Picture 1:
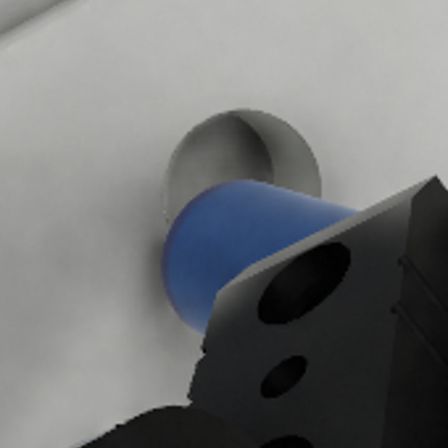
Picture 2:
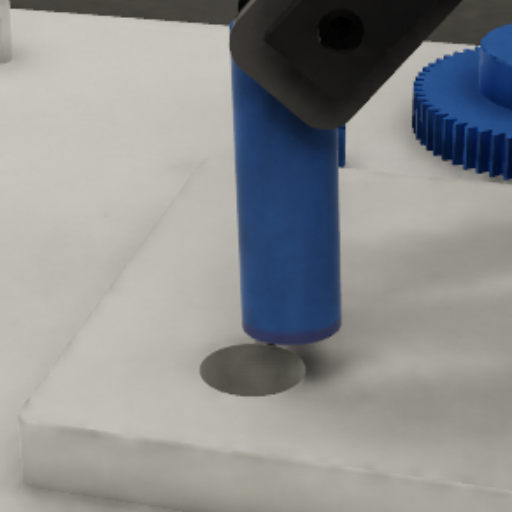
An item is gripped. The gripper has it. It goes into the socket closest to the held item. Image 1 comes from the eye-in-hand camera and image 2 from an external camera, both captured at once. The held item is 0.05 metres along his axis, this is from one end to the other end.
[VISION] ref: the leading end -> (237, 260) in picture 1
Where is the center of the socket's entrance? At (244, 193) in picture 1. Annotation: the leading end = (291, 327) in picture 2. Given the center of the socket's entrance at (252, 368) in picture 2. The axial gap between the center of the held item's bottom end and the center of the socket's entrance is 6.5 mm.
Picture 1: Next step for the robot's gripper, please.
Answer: Tilt the item's rear end 6 deg to the near side, pivoting on its leading end. Shift the item 6.6 mm toward the top of the picture and 1.1 mm to the far side. Then guide it straight in.

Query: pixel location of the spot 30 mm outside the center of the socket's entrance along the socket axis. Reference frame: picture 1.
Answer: (366, 223)

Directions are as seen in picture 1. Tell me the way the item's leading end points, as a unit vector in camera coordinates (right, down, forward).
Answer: [-0.54, -0.22, 0.81]

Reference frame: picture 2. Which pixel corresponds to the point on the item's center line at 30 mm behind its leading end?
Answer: (286, 148)

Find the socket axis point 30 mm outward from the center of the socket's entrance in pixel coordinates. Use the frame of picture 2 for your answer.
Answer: (250, 200)

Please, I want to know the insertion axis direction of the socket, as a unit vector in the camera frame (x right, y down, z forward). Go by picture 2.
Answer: [0.03, 0.90, 0.43]

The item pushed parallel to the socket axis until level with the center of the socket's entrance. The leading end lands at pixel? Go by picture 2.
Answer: (291, 362)

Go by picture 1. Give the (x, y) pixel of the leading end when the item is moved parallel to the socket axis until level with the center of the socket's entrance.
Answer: (215, 252)

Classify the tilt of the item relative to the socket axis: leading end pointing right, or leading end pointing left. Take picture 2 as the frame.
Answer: right

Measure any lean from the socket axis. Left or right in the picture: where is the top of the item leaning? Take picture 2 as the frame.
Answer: Left
